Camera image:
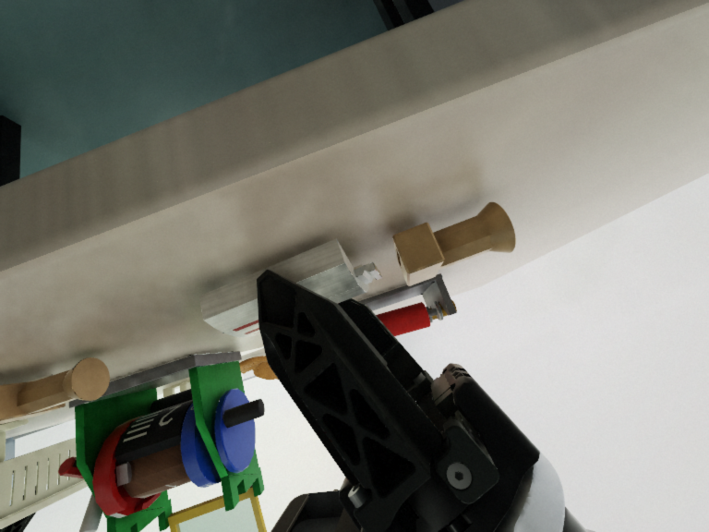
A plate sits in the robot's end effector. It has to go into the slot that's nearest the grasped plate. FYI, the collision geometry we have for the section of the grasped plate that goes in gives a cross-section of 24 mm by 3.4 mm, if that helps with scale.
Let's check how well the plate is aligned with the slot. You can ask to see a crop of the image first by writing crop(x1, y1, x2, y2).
crop(170, 180, 430, 440)
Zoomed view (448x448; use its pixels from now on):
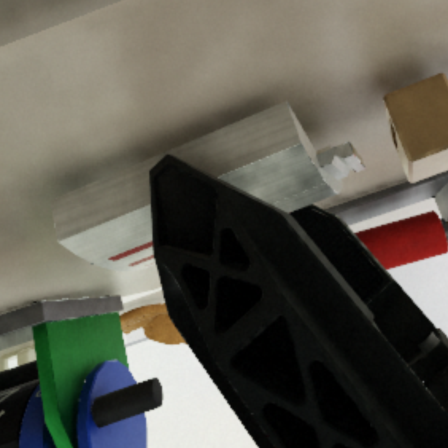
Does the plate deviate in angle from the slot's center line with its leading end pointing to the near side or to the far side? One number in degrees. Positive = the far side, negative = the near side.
-1
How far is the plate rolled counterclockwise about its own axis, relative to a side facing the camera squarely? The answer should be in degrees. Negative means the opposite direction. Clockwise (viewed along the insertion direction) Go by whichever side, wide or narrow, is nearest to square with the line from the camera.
12
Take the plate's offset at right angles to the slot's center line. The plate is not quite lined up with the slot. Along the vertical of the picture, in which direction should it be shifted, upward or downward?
Upward
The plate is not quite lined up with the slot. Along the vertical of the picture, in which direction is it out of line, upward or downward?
Downward
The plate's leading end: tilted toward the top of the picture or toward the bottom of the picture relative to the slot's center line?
Up
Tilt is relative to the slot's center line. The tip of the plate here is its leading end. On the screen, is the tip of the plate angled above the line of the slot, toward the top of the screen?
Yes
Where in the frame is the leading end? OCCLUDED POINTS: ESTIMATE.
(358, 156)
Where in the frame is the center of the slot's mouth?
(393, 135)
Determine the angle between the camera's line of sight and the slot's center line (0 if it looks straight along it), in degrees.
87
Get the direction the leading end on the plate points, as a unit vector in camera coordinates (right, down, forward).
[0.92, -0.37, -0.13]
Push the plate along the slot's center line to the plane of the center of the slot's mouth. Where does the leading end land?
(396, 142)
